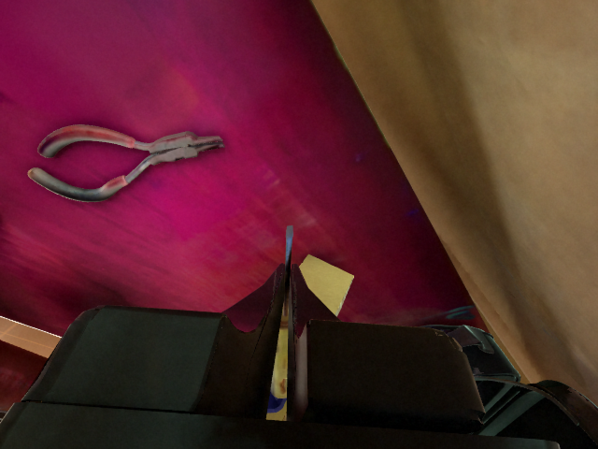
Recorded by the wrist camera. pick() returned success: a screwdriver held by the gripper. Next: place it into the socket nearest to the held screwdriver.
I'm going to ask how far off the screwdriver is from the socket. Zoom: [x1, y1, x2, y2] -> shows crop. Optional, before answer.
[220, 290, 340, 410]
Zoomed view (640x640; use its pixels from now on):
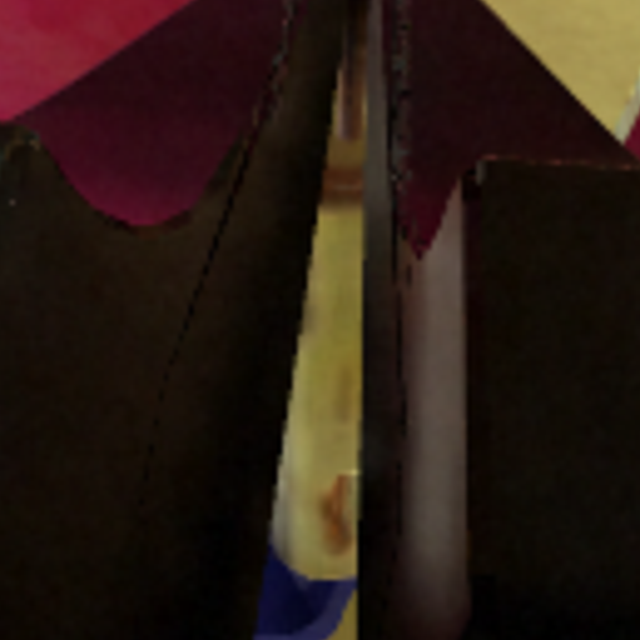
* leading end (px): (330, 517)
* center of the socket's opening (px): (255, 529)
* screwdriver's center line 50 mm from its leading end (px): (343, 242)
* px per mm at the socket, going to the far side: 8.6
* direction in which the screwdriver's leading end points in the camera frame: [-0.06, 0.88, 0.48]
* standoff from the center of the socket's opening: 1.7 mm
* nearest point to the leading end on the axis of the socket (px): (256, 524)
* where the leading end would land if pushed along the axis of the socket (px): (328, 523)
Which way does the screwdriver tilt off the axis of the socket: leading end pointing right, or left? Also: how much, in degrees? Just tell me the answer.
right, 7°
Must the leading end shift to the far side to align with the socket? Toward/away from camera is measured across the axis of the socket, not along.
no
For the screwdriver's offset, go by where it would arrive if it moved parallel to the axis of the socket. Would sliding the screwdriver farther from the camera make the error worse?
Yes
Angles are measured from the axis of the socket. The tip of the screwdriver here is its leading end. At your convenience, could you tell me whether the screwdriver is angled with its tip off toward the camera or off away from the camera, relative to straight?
Toward
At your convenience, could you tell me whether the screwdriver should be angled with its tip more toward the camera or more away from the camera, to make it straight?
Away
